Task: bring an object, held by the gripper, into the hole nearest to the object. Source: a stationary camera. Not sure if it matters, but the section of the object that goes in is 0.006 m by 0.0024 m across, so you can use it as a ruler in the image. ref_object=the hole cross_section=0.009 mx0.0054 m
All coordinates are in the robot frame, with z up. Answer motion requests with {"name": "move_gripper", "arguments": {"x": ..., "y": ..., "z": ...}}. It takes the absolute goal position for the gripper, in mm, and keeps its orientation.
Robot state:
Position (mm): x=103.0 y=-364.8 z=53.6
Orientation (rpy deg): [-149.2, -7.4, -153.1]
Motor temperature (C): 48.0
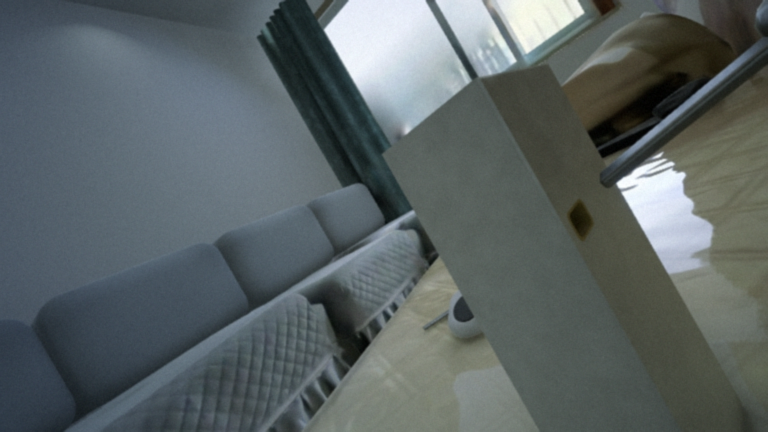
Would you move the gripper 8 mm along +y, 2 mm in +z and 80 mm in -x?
{"name": "move_gripper", "arguments": {"x": 23.0, "y": -356.8, "z": 55.6}}
